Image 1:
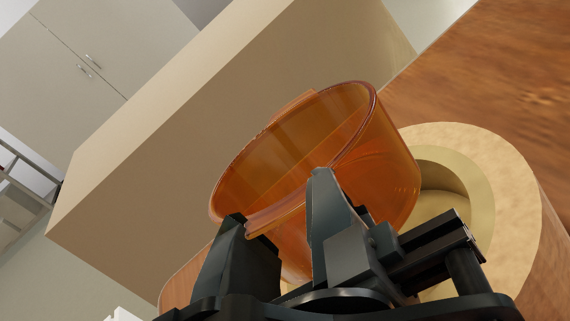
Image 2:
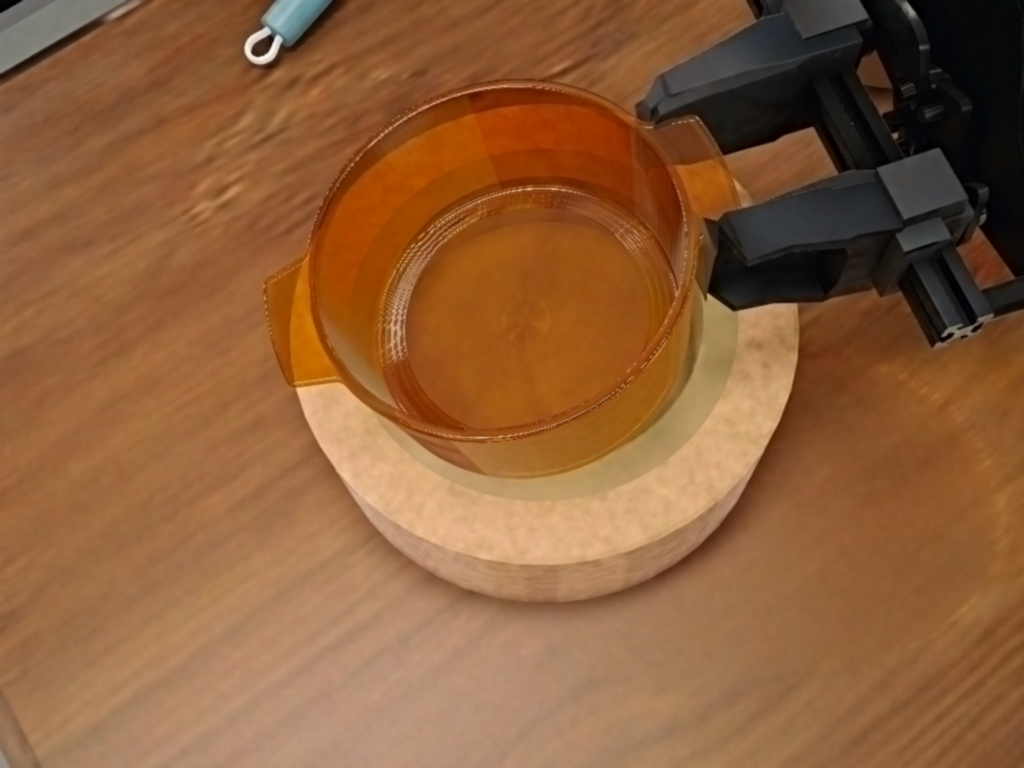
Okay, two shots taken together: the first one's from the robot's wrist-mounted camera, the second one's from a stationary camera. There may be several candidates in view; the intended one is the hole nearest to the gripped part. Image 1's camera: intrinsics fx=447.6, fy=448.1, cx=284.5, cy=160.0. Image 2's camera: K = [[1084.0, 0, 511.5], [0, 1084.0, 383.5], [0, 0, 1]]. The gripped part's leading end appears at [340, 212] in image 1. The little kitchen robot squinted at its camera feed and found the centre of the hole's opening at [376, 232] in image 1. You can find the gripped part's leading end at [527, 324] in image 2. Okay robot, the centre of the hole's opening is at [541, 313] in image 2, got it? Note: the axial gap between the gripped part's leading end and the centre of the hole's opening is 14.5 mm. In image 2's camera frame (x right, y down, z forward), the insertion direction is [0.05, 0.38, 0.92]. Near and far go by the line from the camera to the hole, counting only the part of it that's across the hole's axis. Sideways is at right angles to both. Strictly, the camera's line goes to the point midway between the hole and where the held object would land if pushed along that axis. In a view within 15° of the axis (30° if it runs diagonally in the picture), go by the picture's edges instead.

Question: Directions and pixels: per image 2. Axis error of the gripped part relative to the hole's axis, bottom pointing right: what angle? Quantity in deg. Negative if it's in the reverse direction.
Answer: +8
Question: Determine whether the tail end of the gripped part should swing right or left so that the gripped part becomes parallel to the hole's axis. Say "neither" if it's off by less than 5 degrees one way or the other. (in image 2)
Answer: Right
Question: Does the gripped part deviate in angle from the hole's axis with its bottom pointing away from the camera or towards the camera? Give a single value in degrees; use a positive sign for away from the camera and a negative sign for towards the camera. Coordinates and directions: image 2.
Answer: +1
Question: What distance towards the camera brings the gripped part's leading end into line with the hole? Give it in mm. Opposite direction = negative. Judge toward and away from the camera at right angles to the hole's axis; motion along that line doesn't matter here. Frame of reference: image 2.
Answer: -10
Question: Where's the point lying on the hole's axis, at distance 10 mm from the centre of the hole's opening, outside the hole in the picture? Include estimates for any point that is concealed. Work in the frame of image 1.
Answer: [364, 219]
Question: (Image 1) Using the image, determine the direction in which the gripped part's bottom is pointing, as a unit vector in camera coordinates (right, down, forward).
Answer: [0.60, 0.72, 0.35]
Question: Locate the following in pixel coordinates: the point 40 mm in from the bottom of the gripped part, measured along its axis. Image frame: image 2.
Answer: [494, 249]
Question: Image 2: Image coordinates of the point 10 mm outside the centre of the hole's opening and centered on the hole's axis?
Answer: [540, 295]
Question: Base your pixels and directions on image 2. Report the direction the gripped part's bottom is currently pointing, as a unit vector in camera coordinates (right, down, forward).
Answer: [0.19, 0.34, 0.92]
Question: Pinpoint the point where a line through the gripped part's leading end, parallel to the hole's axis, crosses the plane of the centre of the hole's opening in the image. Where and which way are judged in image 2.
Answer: [529, 348]
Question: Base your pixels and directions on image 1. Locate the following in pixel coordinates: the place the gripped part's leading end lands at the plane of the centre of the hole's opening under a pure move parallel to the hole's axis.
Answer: [358, 231]
